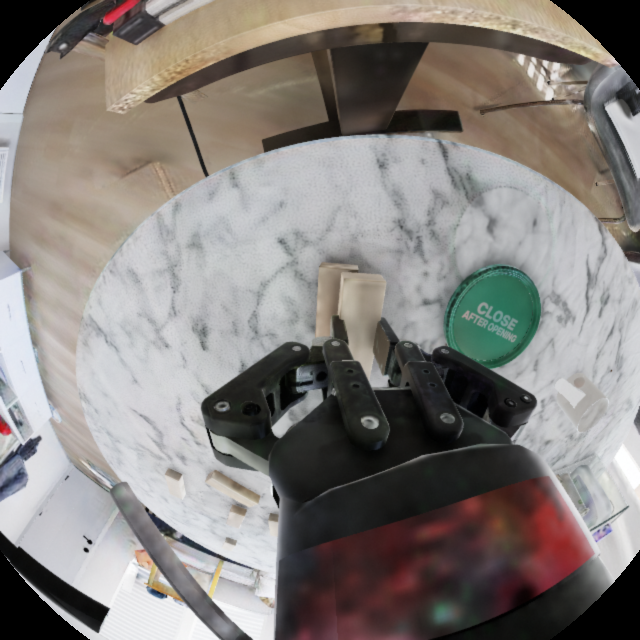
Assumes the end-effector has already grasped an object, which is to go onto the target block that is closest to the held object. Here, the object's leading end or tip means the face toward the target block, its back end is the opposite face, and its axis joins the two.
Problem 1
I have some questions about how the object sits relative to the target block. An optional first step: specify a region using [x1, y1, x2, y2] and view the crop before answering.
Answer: [290, 210, 470, 390]
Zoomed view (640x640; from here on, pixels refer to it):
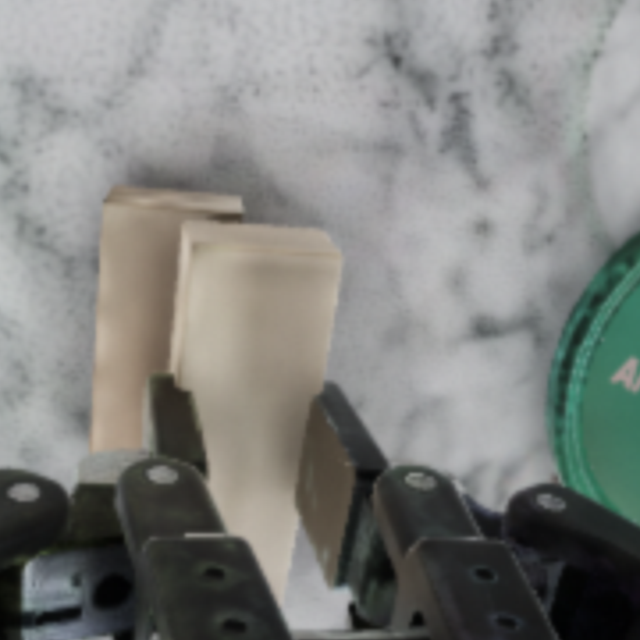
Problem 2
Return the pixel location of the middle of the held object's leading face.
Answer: (230, 418)
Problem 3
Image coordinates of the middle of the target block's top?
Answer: (157, 401)
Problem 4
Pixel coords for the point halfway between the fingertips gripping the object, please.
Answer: (235, 425)
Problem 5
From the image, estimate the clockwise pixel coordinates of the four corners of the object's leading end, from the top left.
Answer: (182, 218), (324, 228), (267, 580), (148, 578)
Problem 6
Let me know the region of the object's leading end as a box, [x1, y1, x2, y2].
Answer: [148, 218, 324, 580]
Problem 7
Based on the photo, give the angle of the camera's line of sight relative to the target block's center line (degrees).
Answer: 25
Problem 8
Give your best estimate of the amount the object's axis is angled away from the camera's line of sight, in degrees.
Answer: 29
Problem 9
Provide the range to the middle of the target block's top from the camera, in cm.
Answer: 18.3 cm
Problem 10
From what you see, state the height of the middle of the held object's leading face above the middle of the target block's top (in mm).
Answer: 2.6
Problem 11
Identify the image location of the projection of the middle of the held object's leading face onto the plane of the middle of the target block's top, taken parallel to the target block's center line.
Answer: (230, 412)
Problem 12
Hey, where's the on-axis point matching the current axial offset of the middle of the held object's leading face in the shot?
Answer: (156, 407)
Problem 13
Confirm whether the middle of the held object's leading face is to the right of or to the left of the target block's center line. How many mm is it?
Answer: 13.9 mm right
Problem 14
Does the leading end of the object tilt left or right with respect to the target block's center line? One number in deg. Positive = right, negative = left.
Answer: -7
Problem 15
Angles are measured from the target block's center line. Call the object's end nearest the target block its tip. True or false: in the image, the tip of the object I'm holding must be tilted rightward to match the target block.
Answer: True
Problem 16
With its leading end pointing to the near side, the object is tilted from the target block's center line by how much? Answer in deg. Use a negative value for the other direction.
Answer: +2
